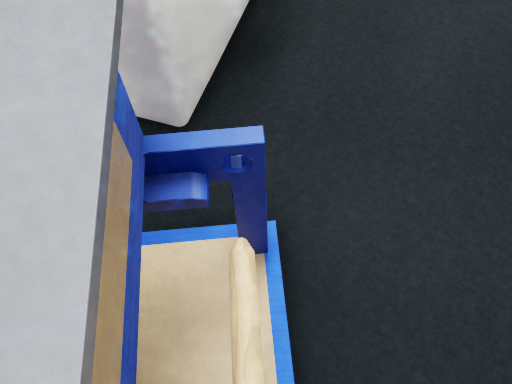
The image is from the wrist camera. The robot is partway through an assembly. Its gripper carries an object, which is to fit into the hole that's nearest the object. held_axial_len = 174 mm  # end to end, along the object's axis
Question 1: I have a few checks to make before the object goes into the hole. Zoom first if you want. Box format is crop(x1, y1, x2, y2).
crop(120, 80, 370, 330)
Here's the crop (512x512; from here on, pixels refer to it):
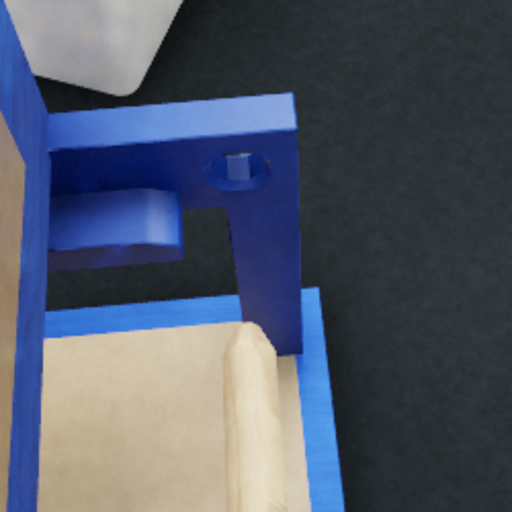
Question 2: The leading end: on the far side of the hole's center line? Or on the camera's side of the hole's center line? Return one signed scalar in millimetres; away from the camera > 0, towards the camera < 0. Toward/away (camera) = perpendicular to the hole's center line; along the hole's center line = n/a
-6.2
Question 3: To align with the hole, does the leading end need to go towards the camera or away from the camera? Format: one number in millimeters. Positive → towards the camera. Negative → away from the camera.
-6.2
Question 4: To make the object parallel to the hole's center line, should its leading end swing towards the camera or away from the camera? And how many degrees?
15 degrees towards
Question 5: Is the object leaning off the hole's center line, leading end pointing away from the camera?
Yes
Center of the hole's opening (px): x=237, y=171
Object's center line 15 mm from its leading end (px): x=252, y=409
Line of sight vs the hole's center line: 57 degrees
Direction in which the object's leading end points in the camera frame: [-0.06, -0.71, 0.70]
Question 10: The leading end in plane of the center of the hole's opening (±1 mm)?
No
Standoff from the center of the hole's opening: 33.2 mm
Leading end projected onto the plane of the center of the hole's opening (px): x=234, y=151
